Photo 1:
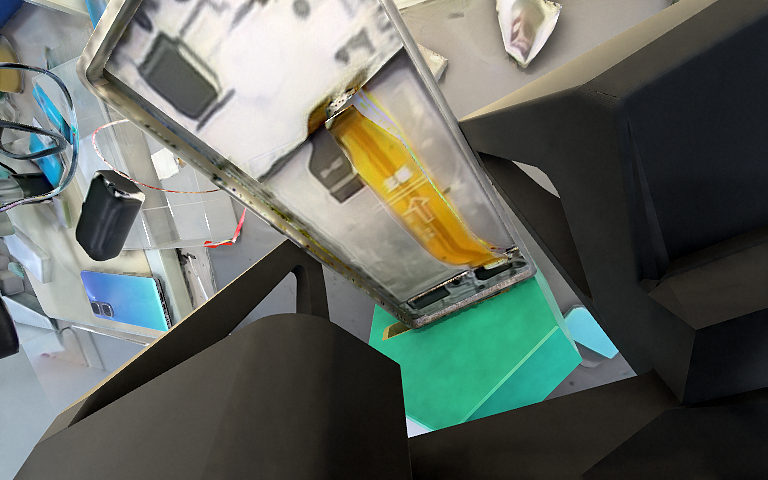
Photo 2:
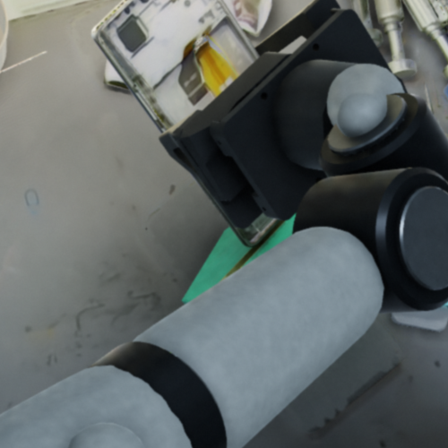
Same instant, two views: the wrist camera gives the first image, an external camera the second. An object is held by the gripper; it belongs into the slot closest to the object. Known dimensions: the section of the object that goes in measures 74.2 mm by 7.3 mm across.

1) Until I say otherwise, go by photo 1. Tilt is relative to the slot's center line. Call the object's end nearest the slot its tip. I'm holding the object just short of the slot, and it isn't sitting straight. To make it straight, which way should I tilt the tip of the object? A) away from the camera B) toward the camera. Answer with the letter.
B

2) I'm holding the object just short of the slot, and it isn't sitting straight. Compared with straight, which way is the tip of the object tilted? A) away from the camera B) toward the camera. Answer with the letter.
A

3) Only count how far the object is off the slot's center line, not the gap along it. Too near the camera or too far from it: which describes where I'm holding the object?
Too near the camera.

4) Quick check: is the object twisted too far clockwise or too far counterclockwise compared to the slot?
counterclockwise

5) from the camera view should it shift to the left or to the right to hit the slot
to the left

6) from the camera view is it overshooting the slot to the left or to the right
to the right
